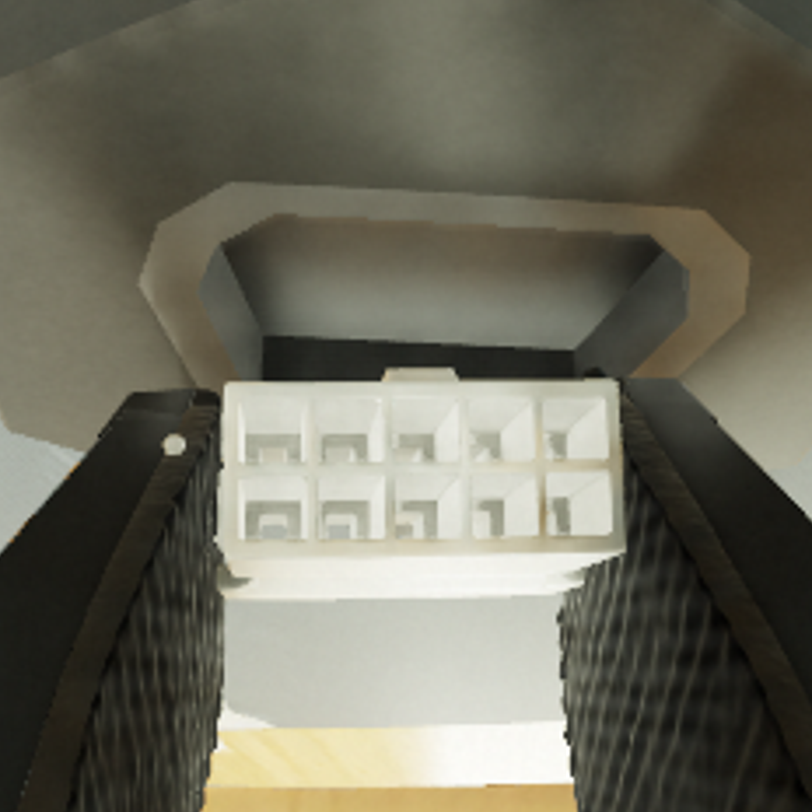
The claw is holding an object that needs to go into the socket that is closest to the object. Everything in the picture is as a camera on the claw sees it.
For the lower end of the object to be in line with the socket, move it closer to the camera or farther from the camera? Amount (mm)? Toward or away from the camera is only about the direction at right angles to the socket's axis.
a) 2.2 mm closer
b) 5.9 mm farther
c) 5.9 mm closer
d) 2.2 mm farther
b
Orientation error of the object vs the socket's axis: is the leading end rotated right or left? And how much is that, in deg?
1 degree left
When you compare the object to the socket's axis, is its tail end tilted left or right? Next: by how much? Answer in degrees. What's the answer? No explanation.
1 degree right
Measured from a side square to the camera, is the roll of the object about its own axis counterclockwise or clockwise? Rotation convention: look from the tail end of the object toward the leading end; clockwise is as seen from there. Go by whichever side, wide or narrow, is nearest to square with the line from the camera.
Clockwise
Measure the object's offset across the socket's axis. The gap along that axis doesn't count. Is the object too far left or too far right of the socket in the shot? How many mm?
Left, 2.6 mm
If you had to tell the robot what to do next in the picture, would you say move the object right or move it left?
I'd say move it right.
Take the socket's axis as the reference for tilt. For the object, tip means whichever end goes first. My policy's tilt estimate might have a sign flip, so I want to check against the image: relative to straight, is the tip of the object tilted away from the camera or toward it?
The tip is tilted toward the camera.
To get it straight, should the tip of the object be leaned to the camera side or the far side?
Lean it 15° to the far side.
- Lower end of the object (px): [403, 405]
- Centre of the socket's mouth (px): [440, 333]
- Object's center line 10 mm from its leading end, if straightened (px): [402, 550]
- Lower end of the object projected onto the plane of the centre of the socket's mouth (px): [403, 289]
